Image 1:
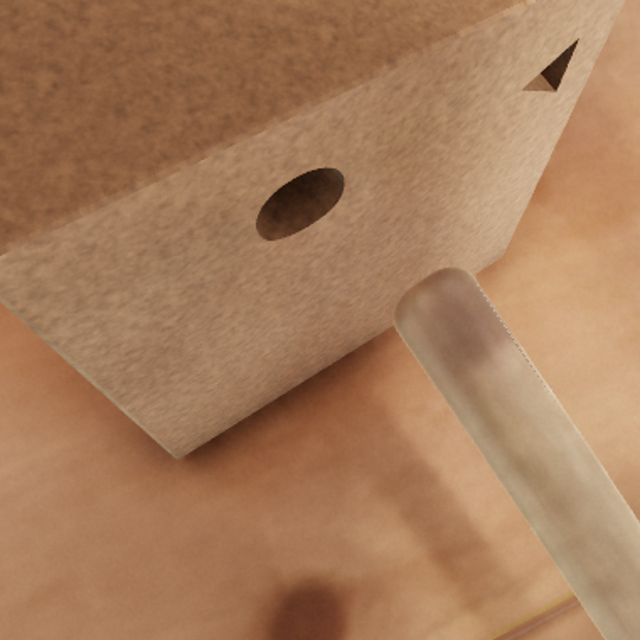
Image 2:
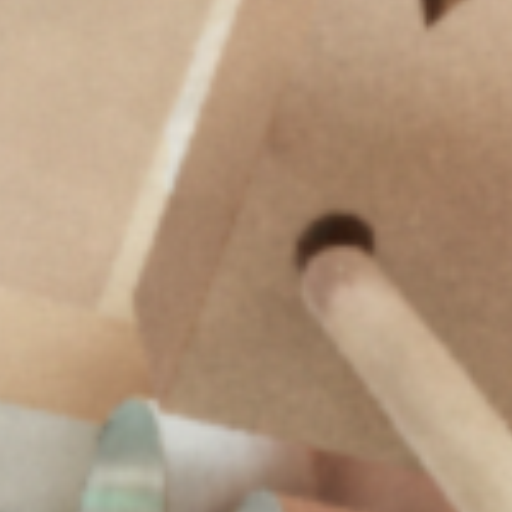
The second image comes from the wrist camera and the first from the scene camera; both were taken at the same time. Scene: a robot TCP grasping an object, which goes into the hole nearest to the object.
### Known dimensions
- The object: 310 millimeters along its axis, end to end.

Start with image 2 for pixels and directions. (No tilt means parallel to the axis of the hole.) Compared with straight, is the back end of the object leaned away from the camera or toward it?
Away from the camera
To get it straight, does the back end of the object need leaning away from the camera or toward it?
Toward the camera
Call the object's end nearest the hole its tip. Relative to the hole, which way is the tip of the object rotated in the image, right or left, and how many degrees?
Left, 8 degrees
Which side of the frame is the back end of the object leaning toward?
Right
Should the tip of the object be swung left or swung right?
It should be swung right.
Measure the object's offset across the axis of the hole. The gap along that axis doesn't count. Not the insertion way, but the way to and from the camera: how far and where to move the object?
7.3 mm farther from the camera
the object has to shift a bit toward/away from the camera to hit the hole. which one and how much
away, 7.3 mm
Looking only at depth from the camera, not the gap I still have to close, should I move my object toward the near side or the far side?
Toward the far side.
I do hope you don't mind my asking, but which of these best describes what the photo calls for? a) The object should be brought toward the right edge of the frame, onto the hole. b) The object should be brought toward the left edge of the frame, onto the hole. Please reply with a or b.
a
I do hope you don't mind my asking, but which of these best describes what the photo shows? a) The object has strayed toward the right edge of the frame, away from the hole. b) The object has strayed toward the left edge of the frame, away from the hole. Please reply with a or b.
b
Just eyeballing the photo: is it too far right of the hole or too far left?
It's too far left.
